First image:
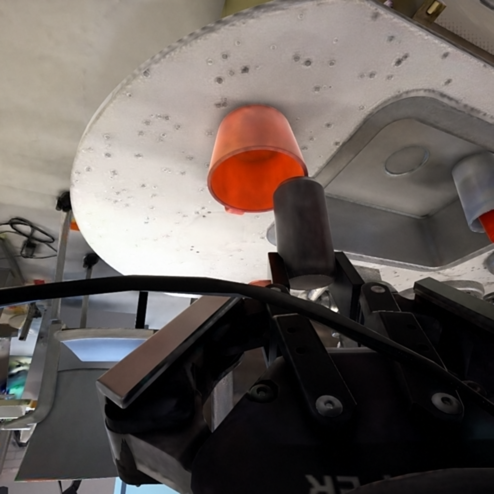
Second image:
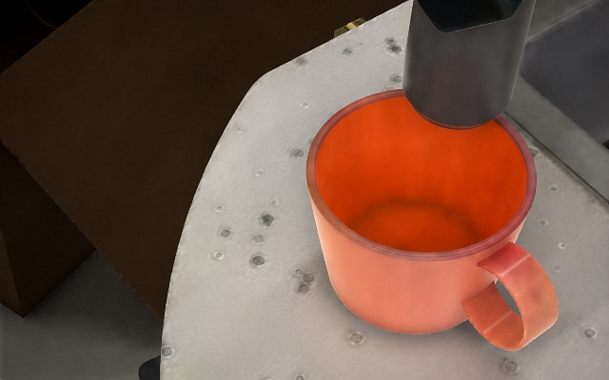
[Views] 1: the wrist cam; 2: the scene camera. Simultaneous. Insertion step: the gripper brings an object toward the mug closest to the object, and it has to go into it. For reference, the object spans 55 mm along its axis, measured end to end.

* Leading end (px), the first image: (297, 189)
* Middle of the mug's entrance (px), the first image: (257, 184)
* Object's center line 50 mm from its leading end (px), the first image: (307, 273)
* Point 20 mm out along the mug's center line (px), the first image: (259, 213)
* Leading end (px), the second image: (454, 95)
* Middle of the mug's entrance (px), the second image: (421, 168)
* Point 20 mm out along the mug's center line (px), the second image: (426, 112)
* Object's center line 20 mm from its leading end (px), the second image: (466, 39)
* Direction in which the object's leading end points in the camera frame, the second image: [-0.06, 0.62, 0.78]
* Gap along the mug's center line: 5.9 mm
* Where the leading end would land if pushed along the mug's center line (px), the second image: (452, 111)
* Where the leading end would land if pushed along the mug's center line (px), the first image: (296, 180)

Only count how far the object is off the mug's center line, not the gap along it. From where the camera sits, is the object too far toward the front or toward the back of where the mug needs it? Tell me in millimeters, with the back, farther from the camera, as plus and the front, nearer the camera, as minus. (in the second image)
+20.9 mm

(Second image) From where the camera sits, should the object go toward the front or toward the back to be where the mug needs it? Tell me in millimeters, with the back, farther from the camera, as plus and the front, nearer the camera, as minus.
-20.9 mm

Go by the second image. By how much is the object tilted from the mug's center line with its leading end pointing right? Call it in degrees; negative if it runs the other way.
-3

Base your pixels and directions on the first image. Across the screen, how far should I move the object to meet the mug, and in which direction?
21.8 mm to the left

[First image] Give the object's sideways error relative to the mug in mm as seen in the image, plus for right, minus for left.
+21.8 mm
